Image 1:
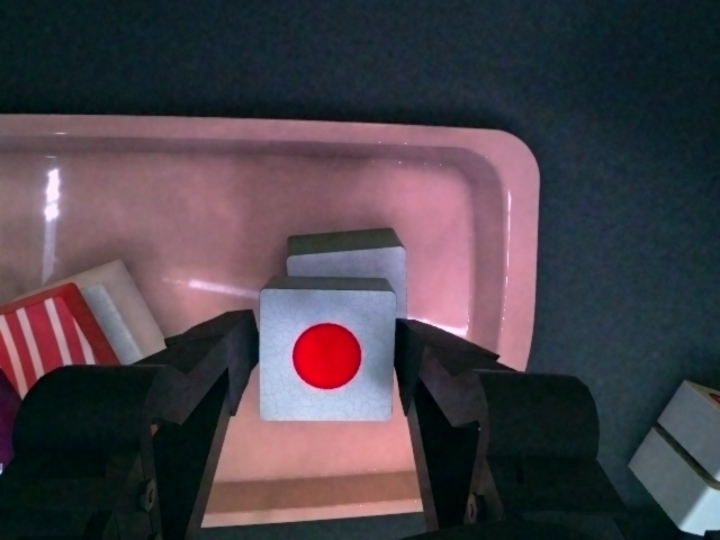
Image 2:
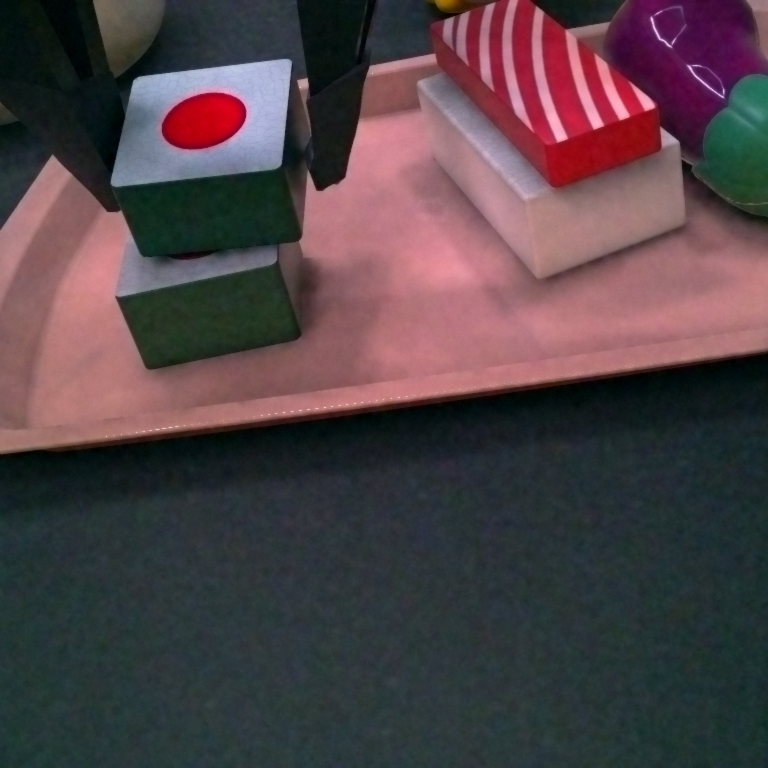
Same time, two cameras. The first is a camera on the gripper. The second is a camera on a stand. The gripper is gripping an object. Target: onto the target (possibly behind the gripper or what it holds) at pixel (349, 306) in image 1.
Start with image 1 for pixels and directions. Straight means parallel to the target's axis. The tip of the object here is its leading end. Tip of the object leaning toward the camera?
No

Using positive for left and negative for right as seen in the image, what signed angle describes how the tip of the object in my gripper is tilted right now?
-2°

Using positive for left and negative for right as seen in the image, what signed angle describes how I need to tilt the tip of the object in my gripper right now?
2°

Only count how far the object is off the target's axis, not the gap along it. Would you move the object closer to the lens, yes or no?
Yes

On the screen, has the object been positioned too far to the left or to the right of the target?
It has been positioned too far to the left.

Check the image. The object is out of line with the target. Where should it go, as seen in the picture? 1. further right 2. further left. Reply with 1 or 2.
1

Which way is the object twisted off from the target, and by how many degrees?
Clockwise, 6°
